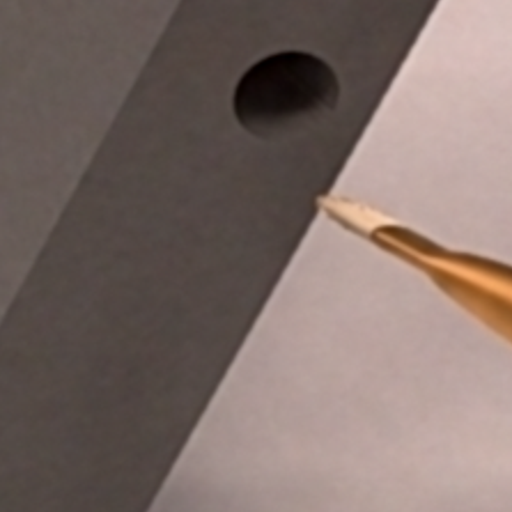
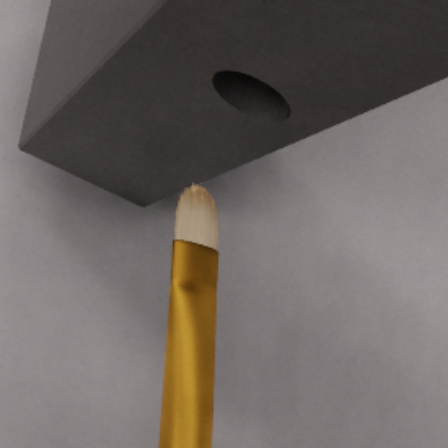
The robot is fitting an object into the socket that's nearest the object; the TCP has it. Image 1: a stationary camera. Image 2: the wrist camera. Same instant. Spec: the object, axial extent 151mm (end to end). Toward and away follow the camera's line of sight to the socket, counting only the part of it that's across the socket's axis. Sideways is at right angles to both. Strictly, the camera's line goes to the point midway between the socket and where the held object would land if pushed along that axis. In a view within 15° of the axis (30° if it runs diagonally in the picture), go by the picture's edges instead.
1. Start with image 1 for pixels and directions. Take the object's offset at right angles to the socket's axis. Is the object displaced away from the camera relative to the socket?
No

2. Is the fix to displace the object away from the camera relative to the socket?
Yes

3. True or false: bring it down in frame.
False

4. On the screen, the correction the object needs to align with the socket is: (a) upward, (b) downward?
(a) upward

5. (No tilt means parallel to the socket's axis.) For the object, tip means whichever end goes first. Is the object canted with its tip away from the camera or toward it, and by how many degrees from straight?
Tip toward the camera, 5°

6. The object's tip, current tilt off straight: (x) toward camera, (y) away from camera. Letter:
x

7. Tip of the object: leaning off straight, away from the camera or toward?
Toward

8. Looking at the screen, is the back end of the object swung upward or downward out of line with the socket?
upward
